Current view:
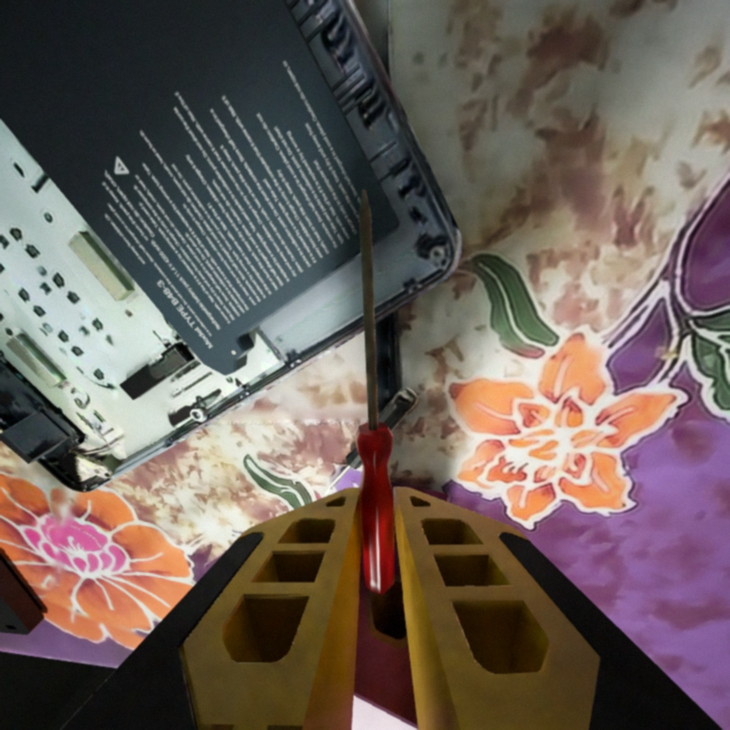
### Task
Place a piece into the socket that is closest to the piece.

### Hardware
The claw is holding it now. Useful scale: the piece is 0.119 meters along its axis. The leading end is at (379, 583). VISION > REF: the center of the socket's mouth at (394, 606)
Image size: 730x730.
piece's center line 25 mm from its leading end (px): (377, 522)
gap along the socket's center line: 7 mm
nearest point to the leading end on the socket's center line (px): (393, 593)
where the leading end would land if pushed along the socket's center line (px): (380, 596)
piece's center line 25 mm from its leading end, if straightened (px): (375, 529)
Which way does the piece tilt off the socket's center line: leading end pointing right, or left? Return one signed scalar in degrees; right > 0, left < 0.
-1.5
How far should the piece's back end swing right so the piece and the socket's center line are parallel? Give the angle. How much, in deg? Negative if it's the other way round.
-1.5
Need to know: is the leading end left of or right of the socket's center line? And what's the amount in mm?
4 mm left
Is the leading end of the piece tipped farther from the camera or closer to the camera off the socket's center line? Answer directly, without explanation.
closer
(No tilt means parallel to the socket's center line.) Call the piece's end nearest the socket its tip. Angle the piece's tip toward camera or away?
away
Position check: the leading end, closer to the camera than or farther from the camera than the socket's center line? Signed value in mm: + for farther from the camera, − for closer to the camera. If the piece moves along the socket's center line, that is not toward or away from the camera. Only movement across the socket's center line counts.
+3
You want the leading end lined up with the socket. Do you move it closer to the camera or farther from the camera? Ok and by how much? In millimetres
3 mm closer
